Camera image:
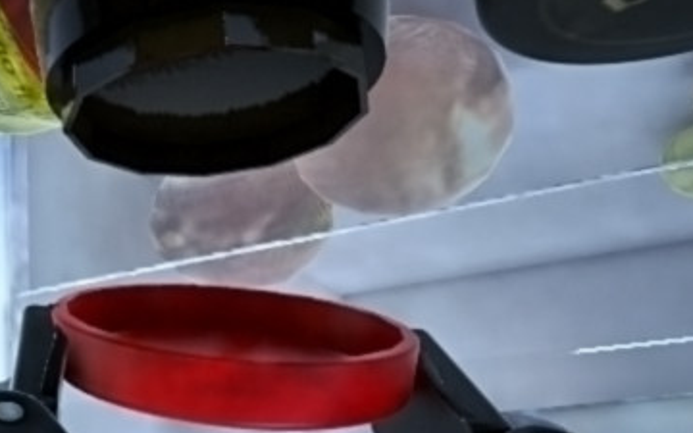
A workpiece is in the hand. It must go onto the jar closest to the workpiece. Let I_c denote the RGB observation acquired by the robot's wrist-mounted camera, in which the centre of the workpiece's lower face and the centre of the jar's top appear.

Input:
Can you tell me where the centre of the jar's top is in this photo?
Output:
(213, 121)
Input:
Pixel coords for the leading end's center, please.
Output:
(229, 315)
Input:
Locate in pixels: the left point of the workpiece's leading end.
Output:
(54, 300)
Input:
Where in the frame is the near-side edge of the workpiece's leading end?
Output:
(218, 358)
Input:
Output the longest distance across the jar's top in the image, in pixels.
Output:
306 px
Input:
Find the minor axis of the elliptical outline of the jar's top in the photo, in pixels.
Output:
128 px
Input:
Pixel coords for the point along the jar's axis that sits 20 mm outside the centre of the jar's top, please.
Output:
(220, 221)
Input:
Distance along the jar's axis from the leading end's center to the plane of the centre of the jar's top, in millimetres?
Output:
37.8 mm
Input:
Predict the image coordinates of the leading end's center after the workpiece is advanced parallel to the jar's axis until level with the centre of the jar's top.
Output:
(215, 120)
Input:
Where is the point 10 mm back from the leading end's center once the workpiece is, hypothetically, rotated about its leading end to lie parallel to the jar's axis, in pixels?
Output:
(233, 370)
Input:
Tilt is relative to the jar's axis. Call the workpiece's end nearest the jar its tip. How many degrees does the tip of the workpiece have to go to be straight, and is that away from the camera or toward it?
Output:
24°, away from the camera
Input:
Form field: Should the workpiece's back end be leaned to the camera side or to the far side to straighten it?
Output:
The back end should be leaned 24° to the camera side.
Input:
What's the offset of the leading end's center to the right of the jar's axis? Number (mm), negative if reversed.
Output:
0.4
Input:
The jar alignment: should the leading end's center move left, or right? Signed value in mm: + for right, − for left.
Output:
-0.4
